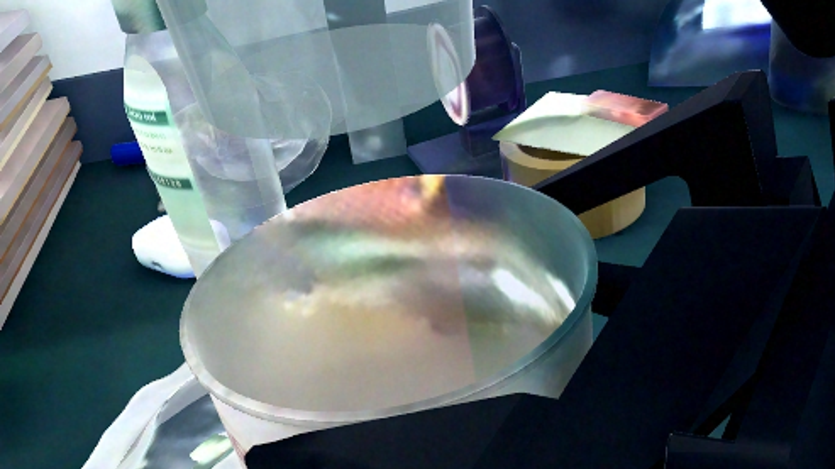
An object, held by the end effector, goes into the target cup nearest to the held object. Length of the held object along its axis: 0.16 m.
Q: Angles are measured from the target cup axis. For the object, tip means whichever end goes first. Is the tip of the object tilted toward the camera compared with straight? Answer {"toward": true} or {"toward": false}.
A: {"toward": false}

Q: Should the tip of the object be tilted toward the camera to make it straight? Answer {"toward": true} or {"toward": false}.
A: {"toward": true}

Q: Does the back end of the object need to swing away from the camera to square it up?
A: Yes

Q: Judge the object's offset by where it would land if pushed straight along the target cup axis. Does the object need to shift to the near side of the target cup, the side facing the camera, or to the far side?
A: near
